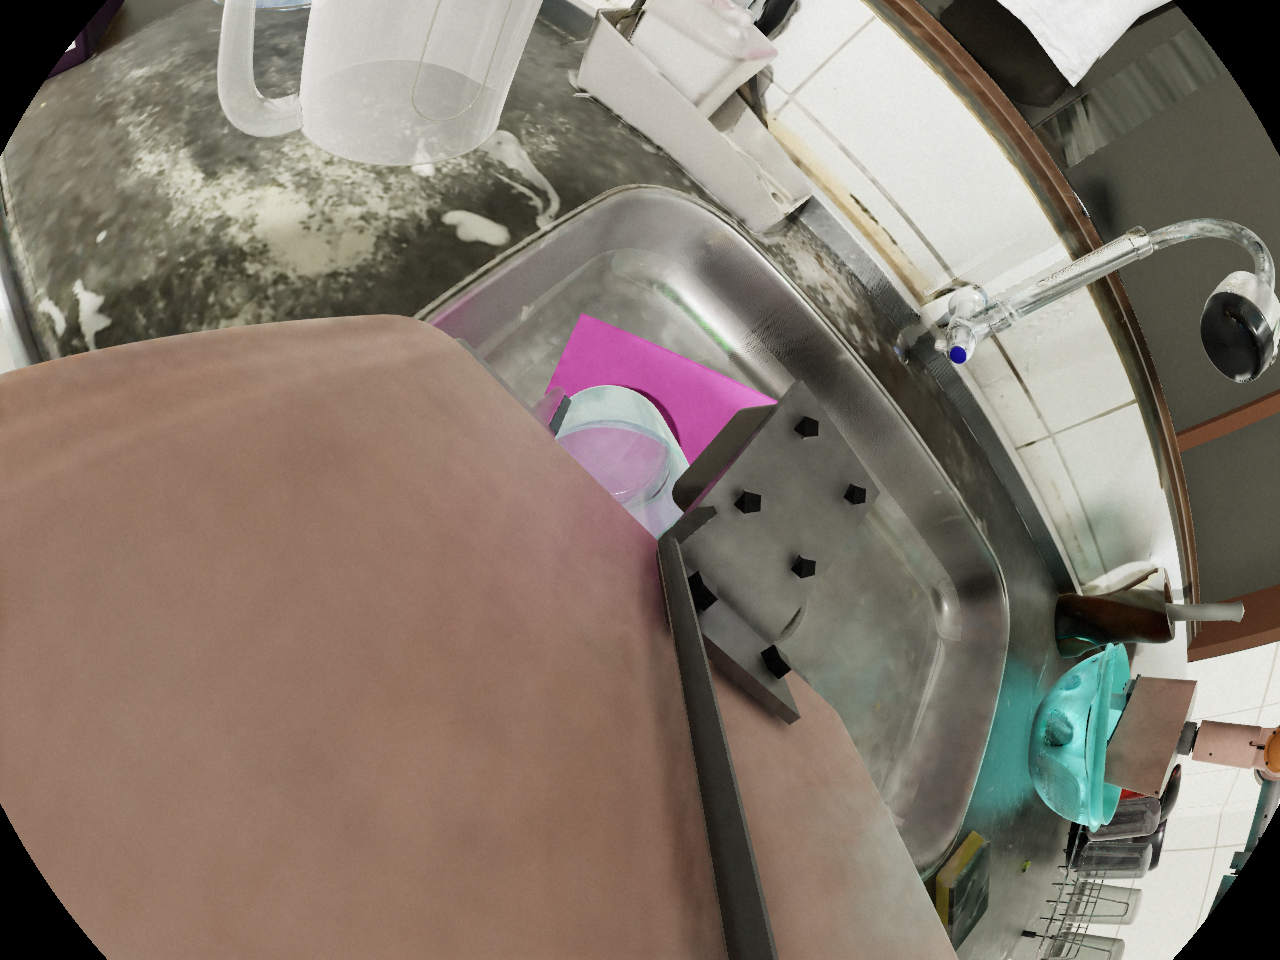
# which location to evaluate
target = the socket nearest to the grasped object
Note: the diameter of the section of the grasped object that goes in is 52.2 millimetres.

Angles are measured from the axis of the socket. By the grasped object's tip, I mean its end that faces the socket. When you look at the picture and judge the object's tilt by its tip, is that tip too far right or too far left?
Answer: The tip is too far left.
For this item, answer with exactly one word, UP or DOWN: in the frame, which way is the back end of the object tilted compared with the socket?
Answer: DOWN
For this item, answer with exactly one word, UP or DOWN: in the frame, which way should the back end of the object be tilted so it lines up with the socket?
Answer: UP
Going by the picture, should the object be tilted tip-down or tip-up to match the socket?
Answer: tip-down
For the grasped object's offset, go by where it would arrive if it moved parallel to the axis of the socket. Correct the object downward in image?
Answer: Yes
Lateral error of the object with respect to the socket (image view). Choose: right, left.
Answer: Left
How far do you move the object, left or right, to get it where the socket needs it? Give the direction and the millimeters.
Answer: 0.9 mm right
